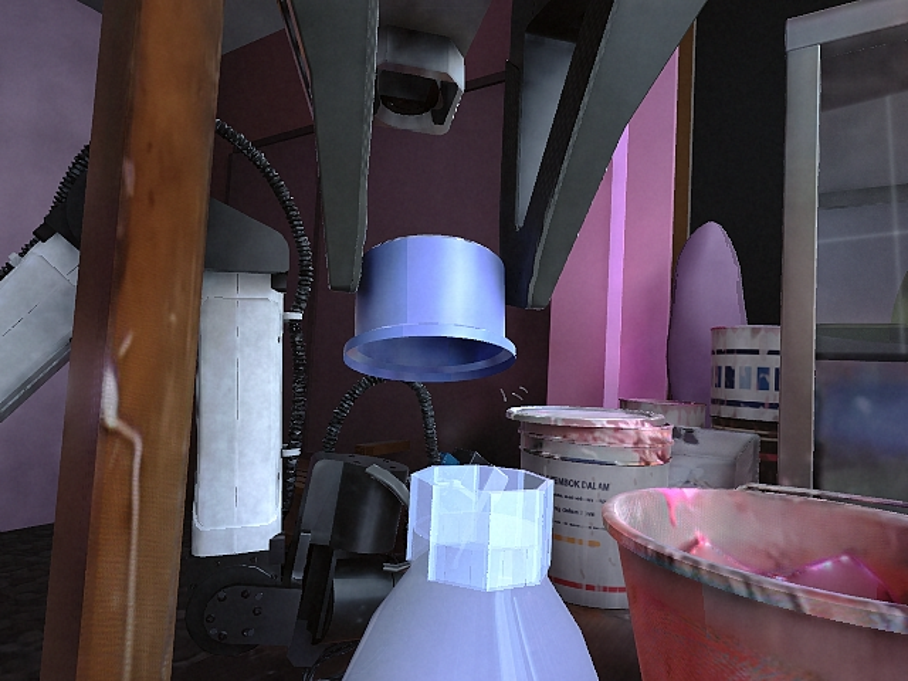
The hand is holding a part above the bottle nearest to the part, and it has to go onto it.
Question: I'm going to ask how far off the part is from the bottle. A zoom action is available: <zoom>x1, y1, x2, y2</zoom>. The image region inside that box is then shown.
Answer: <zoom>130, 150, 640, 660</zoom>
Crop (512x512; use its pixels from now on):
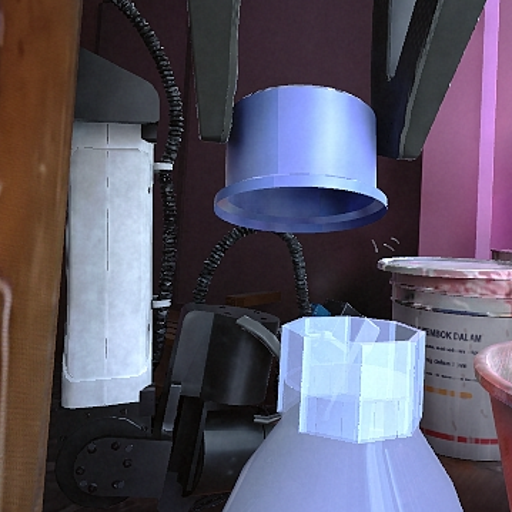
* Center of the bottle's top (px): (354, 328)
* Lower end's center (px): (301, 213)
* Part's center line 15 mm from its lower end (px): (301, 141)
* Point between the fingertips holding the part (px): (306, 147)
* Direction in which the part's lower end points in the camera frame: [0.01, 0.95, -0.30]
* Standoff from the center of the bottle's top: 22 mm
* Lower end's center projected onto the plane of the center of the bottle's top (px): (294, 326)
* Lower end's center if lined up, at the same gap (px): (360, 216)

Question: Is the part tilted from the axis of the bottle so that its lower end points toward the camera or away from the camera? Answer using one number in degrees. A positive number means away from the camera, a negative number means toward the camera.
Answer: -15

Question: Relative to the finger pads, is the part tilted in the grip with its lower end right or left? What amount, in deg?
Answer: 0°

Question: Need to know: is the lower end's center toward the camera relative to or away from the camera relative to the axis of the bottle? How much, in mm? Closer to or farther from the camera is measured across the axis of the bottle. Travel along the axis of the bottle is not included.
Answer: Toward, 1 mm

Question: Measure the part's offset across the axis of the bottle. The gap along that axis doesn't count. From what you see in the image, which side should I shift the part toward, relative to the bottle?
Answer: The right

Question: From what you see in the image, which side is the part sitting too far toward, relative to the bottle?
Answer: The left

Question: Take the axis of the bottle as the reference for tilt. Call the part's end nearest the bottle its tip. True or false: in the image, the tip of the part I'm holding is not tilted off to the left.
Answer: True

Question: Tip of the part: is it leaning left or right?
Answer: Right.
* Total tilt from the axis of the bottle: 15°
